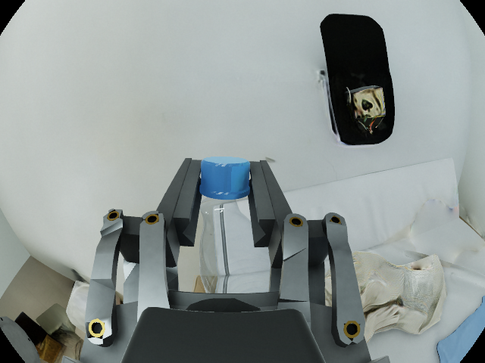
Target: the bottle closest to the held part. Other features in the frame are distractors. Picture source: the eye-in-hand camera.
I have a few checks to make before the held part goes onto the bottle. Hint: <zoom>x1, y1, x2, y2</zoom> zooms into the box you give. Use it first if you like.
<zoom>170, 130, 290, 250</zoom>
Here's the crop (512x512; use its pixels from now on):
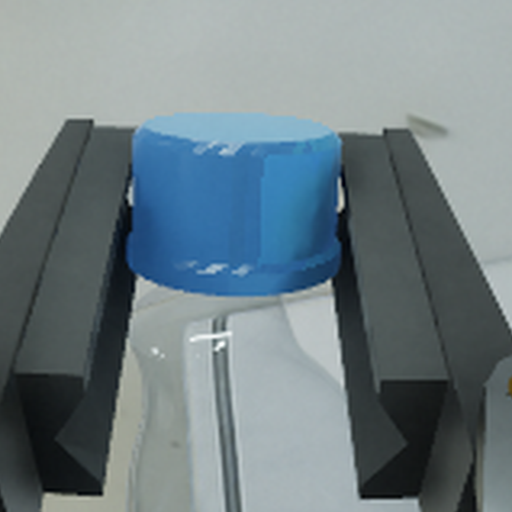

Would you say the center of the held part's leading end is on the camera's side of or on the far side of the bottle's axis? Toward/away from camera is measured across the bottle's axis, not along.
Camera's side

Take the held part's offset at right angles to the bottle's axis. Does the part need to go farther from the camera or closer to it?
Farther from the camera, by 3 mm.

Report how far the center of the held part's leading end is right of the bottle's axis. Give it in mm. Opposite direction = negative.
7

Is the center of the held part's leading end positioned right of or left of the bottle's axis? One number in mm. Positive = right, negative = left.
7

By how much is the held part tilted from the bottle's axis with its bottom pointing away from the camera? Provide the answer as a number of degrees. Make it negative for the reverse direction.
-8

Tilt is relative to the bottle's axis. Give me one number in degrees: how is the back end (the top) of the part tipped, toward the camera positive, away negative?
-8°

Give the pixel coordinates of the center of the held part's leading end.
(233, 259)

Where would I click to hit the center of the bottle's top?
(202, 306)

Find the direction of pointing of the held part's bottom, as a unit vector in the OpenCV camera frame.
[-0.05, 0.96, 0.26]

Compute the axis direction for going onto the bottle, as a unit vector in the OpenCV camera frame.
[0.20, 0.87, 0.45]

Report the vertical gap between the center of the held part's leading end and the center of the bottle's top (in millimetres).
8

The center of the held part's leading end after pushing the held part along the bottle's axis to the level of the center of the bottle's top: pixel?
(245, 303)

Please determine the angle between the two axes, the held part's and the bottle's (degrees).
19
